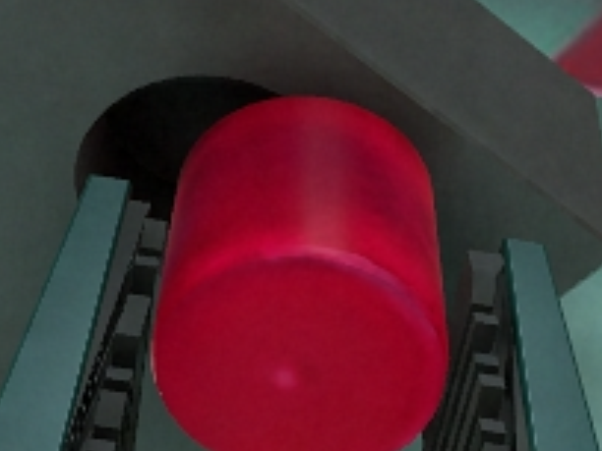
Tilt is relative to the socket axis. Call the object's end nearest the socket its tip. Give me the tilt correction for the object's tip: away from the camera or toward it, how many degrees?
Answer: Toward the camera, 3.6°
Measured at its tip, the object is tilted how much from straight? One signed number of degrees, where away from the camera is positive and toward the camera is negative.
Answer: +3.6°
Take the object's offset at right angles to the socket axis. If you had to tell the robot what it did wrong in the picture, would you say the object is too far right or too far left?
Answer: I'd say it's too far right.
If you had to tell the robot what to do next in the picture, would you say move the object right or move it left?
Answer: I'd say move it left.
